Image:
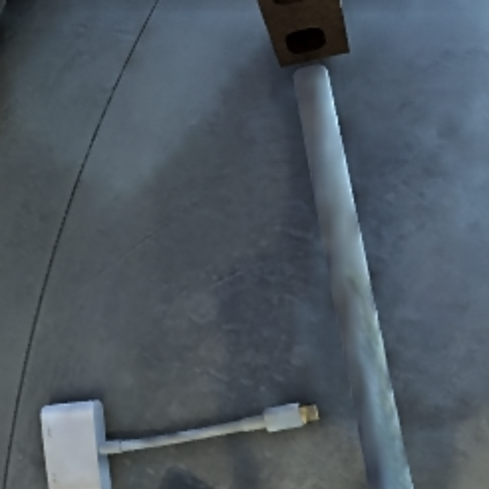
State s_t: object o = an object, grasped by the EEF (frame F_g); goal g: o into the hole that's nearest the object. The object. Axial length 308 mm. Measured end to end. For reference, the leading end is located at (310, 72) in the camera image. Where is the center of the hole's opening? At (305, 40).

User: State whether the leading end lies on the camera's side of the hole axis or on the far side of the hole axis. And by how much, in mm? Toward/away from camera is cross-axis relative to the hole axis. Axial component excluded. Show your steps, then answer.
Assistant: Leading end at (310, 72), hole at (305, 40)
Gap along the axis ≈ 10.2 mm
Pushed straight in, it lands at (306, 51)
Its miss has a component of 10.6 px away from the camera
Scale that way ≈ 2.0 px/mm
Offset = 10.6 / 2.0 = 5.3 mm
Answer: 5.3 mm to the far side

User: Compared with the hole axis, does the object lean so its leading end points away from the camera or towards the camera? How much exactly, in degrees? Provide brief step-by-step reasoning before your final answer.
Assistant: If it were straight, the object would be seen about 47° from end-on
It's seen about 53° from end-on
Its back end leans 53 - 47 = 6° away from the camera, so its leading end points towards the camera
Answer: 6° towards

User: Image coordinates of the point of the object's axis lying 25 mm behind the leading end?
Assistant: (321, 132)

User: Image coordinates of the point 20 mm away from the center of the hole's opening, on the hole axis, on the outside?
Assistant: (313, 82)

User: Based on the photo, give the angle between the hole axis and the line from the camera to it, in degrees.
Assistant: 44

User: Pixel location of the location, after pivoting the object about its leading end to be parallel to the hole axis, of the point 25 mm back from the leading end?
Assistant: (320, 128)

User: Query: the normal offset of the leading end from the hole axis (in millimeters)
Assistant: 5.3
